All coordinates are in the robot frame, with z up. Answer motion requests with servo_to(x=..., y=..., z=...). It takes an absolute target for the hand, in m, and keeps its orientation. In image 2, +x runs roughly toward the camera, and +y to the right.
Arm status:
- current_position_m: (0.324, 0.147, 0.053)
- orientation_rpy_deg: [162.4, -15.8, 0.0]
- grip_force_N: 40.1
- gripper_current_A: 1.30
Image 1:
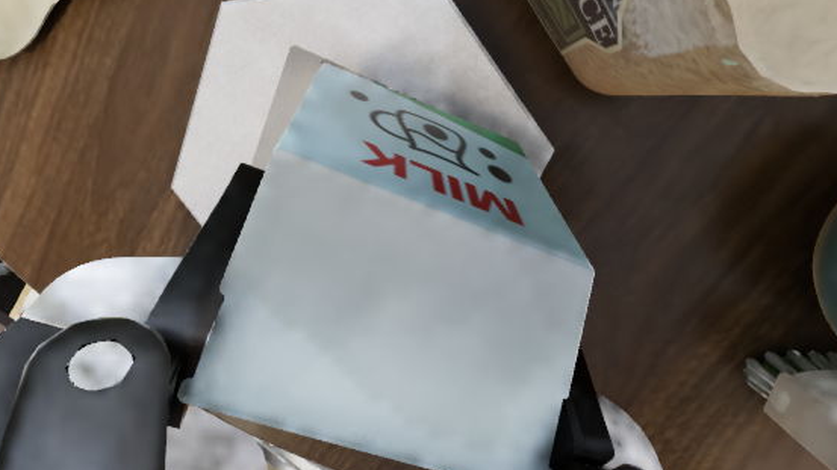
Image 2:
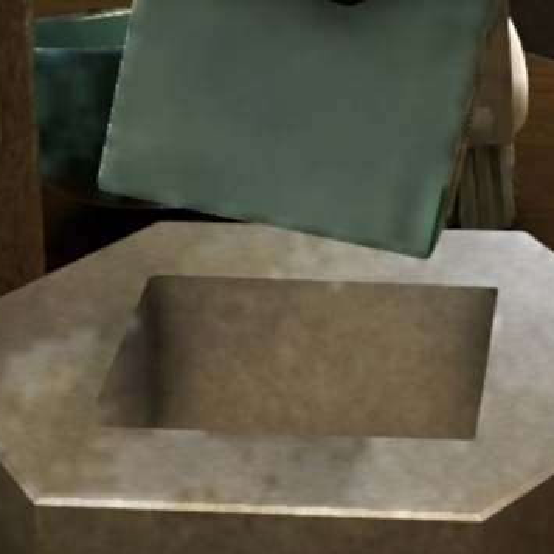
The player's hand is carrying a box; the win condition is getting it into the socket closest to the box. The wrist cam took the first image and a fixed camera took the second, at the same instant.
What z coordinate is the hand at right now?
0.053

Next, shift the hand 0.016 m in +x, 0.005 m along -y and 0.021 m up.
servo_to(x=0.340, y=0.142, z=0.074)
